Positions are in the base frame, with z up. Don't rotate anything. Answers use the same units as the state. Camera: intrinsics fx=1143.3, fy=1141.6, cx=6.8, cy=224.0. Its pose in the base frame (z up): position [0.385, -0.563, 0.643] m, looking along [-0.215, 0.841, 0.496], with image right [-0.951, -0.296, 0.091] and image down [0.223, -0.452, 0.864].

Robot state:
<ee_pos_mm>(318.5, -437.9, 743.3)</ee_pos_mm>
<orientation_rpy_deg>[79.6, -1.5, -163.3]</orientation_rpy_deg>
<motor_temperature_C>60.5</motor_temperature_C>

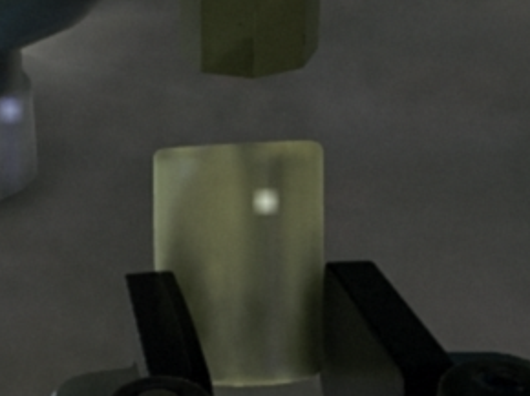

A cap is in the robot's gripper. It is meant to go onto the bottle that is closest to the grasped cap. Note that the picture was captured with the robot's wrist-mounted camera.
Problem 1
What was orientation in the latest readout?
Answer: [79.6, -1.5, -163.3]
